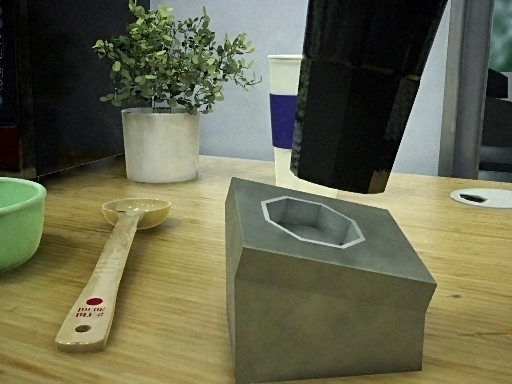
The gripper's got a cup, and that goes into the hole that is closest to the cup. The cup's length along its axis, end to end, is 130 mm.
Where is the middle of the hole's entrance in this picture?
(312, 220)

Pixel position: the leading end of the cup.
(335, 182)

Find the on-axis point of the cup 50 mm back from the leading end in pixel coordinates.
(355, 94)

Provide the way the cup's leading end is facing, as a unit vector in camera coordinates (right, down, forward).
[-0.20, 0.96, 0.18]

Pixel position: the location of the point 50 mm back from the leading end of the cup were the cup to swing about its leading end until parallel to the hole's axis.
(363, 98)

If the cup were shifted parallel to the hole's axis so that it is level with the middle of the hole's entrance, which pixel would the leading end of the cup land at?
(322, 222)

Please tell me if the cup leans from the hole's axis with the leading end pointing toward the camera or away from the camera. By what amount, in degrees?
Toward, 10°

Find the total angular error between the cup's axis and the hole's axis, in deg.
12°
